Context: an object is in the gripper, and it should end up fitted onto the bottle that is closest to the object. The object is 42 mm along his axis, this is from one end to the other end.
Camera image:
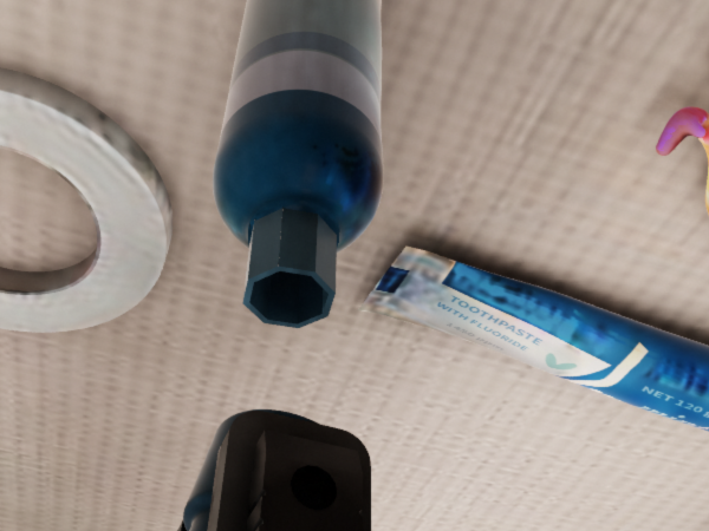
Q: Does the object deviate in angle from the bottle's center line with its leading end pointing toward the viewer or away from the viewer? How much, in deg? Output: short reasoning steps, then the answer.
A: If it were straight, the object would be seen about 59° from end-on
It's seen about 56° from end-on
Its tail end leans 59 - 56 = 3° toward the viewer, so its leading end points away from the viewer
=> away, 3 degrees
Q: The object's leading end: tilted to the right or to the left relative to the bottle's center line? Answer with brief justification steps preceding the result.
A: Leading end at (284,451)
10 mm back along its center line: (268,501)
If it were straight, that would be at (280,505)
The difference has a component of 12.4 px to the left
At about 6.16 px/mm, that's 12.4 / 6.16 = 2.0 mm
Its tail end leans asin(2.0 / 10) = 12° that way, so its leading end points to the right
=> right
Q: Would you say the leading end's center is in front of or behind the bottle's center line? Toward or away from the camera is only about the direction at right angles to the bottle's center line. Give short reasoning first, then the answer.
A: Leading end at (284,451), bottle at (288,298)
Gap along the axis ≈ 36.4 mm
Pushed straight on, it lands at (296,292)
Its miss has a component of 7.2 px toward the viewer
Scale that way ≈ 3.28 px/mm
Offset = 7.2 / 3.28 = 2.2 mm
=> in front
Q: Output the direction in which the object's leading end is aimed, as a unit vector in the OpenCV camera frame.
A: [0.24, -0.65, 0.73]
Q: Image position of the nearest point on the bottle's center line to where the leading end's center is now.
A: (274,457)
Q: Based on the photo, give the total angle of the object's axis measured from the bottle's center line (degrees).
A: 12 degrees
